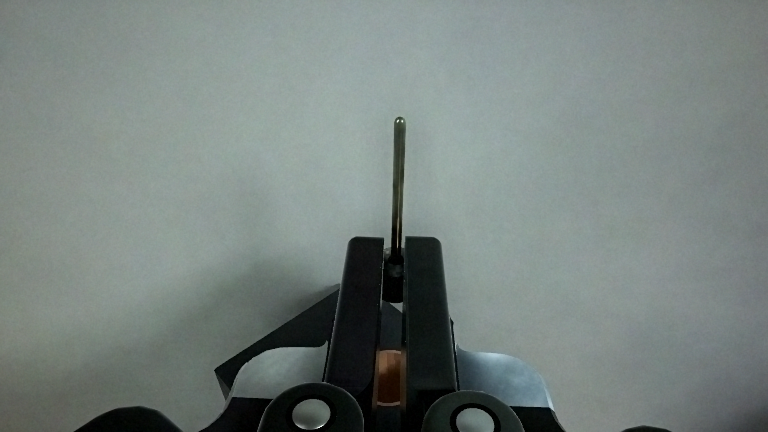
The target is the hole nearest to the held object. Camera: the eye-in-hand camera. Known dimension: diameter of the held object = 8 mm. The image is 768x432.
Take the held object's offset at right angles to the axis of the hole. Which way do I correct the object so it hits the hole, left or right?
left

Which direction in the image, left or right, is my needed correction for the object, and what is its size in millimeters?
Left, 2.2 mm

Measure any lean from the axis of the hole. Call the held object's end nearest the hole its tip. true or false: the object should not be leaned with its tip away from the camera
true

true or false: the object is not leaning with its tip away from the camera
false

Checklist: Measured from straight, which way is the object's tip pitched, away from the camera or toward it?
The tip is pitched 5° away from the camera.

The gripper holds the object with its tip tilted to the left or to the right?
The tip is tilted to the left.

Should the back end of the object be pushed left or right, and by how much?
Left, 3°

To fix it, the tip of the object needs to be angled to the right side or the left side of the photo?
It needs to be angled to the right side.

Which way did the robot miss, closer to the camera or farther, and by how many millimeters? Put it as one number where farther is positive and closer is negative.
+7.9 mm

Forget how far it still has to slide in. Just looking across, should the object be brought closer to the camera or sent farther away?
closer
